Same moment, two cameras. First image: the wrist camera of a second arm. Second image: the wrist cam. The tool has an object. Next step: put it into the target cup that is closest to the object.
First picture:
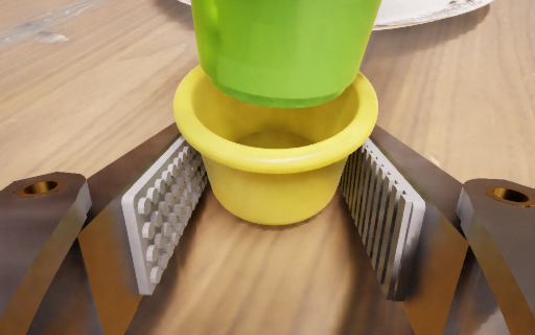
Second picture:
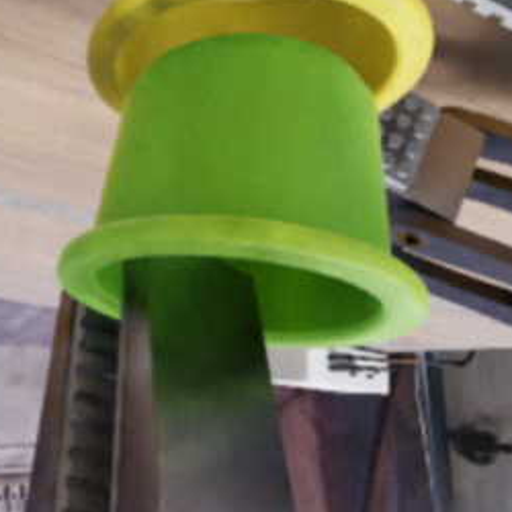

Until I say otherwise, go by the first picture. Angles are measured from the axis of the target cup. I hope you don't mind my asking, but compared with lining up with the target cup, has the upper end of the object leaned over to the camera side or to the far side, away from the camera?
Far side
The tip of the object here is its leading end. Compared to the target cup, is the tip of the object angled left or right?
Left.
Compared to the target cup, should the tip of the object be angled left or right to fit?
Right.
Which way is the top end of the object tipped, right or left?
It's tipped right.
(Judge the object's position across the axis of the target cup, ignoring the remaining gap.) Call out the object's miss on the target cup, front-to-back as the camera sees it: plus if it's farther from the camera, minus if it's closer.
+0.7 mm
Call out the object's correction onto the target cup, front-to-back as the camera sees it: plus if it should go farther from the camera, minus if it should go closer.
-0.7 mm
